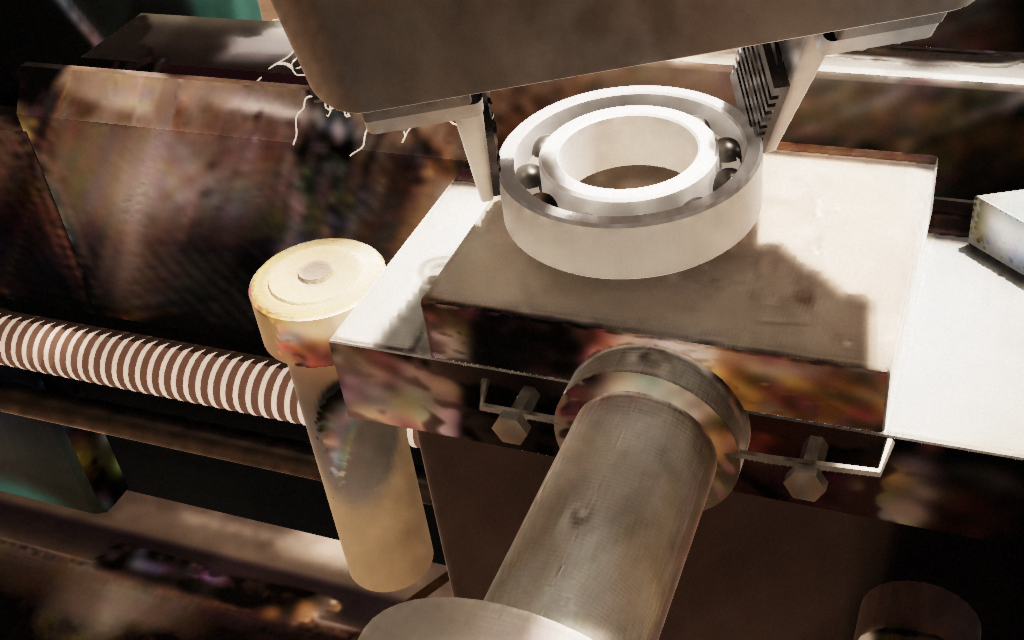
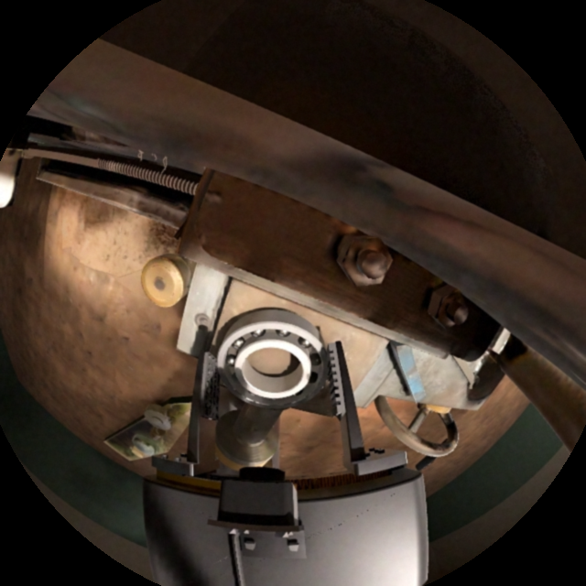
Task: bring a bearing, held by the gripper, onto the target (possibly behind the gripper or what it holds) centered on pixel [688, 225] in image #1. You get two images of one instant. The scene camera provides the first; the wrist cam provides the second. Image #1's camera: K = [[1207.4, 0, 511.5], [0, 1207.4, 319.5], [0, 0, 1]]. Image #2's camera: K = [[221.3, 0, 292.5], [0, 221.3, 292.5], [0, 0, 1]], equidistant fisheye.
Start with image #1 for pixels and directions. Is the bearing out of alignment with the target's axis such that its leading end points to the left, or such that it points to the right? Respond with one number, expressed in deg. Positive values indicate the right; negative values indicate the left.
0

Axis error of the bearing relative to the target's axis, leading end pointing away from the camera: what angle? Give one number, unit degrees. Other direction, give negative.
1

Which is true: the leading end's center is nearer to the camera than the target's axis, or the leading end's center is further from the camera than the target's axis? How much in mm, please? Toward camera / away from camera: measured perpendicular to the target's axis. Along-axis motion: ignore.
Further, 5.7 mm

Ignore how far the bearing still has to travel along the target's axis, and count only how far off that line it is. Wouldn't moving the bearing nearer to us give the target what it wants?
Yes
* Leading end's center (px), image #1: (631, 202)
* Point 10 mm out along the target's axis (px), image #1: (687, 194)
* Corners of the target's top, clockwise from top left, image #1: (544, 120), (939, 155), (891, 373), (416, 301)
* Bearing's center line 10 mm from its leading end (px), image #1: (629, 171)
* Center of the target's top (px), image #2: (295, 360)
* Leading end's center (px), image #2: (273, 356)
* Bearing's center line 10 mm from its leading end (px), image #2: (273, 365)
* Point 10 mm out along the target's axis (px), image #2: (295, 369)
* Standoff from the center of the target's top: 4.7 mm
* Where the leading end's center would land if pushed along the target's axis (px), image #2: (274, 352)
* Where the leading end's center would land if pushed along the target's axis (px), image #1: (632, 216)

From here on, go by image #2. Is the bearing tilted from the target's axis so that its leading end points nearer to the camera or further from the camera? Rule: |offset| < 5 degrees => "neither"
neither

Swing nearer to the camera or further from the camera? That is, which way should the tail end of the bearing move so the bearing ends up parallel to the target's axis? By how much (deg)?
Nearer, 1 degree

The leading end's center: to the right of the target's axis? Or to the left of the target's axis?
Left
